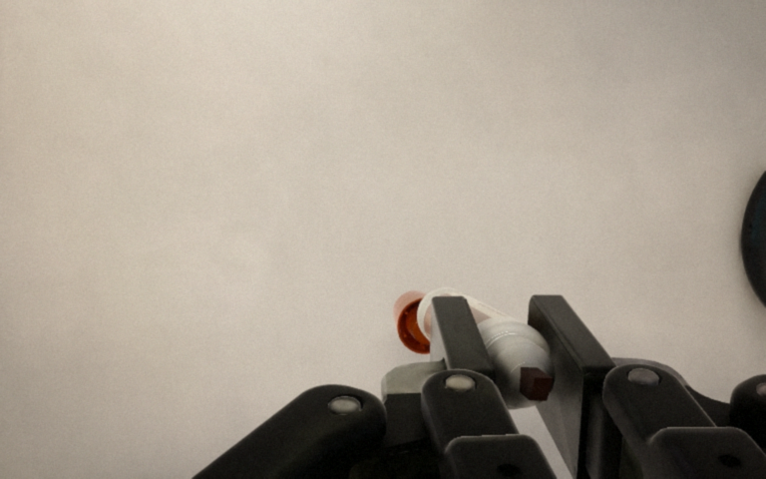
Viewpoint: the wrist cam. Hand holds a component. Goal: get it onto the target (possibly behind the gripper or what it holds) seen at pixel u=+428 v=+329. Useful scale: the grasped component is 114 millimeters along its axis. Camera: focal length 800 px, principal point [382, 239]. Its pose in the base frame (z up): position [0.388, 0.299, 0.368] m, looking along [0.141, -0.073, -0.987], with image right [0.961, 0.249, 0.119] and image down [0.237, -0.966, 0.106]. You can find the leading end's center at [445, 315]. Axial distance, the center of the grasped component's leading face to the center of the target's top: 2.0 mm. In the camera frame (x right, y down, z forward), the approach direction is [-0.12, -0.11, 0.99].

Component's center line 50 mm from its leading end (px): [474, 338]
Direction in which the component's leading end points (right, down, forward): [-0.06, -0.01, 1.00]
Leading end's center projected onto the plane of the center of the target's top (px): [443, 314]
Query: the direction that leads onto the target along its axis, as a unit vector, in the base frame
[0.00, 0.00, -1.00]
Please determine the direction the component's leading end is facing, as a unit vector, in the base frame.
[0.08, -0.08, -0.99]
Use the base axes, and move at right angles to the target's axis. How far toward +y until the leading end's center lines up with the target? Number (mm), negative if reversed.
-5.6
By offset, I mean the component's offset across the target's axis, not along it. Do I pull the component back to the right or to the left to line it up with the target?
left
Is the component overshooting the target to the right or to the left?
right
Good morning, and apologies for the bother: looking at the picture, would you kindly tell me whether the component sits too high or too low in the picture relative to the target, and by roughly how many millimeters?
Too high, by 4.6 mm
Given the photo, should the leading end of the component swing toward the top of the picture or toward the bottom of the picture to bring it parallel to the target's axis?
Up
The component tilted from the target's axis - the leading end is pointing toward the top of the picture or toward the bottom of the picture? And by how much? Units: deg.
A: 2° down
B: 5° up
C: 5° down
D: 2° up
C
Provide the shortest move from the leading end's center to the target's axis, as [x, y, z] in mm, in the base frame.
[-3.4, -5.6, 0.0]
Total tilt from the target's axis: 6°
